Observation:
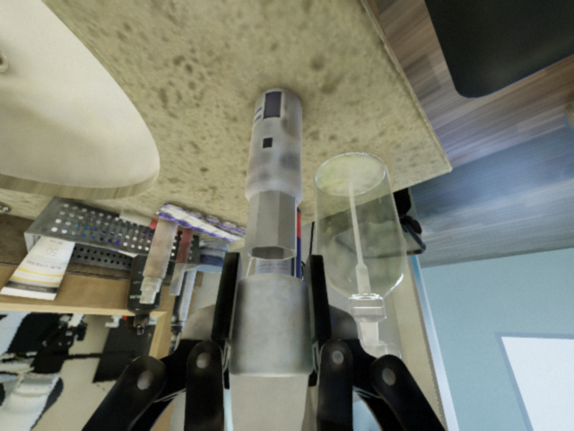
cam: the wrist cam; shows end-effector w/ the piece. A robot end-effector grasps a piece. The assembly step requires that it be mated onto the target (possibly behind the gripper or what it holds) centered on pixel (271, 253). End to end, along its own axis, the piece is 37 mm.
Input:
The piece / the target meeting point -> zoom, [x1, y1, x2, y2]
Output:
[170, 220, 360, 410]
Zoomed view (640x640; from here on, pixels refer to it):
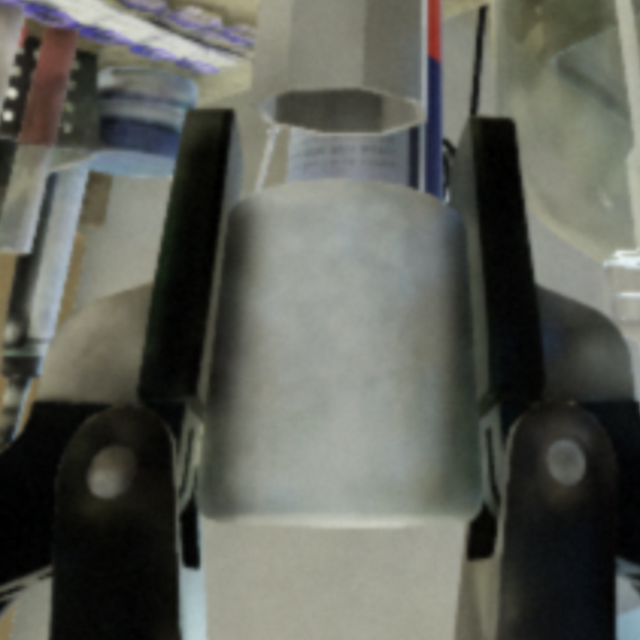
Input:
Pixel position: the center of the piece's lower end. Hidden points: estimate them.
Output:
[346, 220]
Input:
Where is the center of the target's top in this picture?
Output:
[340, 112]
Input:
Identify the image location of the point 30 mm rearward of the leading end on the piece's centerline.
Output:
[337, 457]
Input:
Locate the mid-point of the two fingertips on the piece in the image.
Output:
[349, 137]
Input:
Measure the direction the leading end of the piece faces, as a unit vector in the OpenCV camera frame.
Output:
[0.00, -0.79, 0.61]
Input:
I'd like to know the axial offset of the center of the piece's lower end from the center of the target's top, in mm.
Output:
18.4 mm
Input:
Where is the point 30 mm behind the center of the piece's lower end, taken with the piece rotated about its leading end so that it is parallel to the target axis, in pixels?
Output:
[334, 457]
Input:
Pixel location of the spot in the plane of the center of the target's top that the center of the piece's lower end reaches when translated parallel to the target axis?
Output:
[352, 101]
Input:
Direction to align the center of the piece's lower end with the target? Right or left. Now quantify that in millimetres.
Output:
left, 1.8 mm
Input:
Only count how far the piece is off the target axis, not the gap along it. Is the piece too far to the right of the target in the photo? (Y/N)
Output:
Y
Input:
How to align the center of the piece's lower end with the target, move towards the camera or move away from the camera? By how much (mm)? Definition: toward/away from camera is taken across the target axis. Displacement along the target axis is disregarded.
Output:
away, 6.4 mm
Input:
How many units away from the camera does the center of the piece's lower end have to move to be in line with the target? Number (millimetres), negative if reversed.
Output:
+6.4
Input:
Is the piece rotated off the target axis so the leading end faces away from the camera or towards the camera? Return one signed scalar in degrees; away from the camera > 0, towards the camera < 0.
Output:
+11
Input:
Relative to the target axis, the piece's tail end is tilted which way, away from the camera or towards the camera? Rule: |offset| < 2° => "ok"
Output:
towards
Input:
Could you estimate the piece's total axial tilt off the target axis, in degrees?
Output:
11°
